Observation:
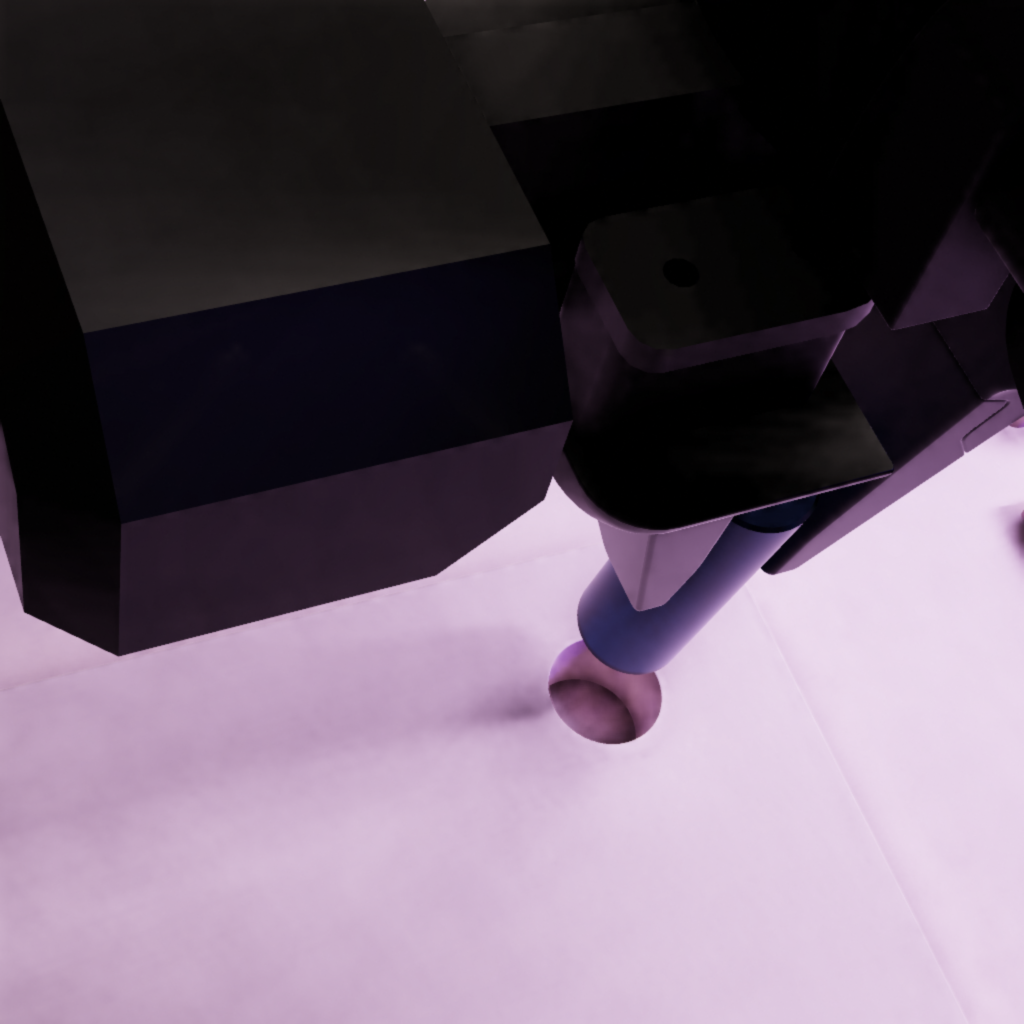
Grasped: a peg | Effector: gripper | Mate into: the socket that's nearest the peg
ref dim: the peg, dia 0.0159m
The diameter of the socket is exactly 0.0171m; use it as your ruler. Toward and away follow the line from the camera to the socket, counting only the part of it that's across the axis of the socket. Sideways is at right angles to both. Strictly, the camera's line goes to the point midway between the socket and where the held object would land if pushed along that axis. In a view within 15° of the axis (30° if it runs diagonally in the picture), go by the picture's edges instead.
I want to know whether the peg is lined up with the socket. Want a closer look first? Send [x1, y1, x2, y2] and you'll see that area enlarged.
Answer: [480, 490, 760, 770]
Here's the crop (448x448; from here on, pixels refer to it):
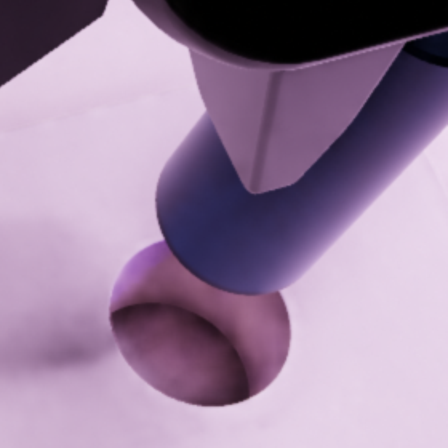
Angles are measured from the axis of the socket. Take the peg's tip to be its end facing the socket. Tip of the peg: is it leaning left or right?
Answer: Left.
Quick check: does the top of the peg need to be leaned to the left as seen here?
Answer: Yes.
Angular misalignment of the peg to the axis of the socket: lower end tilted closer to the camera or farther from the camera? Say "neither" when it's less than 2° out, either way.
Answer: farther
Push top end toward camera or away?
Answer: away
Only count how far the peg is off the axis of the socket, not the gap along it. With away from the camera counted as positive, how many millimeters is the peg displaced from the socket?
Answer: 3 mm
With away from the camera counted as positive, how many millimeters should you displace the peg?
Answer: -3 mm
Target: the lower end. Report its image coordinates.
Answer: x=238, y=213
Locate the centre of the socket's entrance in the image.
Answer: x=200, y=319
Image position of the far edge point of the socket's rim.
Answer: x=240, y=251
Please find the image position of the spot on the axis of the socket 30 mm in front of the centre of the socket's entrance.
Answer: x=295, y=161
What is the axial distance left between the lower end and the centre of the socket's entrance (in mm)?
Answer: 14 mm
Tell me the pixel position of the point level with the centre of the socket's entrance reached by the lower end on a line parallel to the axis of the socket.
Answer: x=197, y=285
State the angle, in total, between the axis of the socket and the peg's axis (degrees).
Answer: 7°
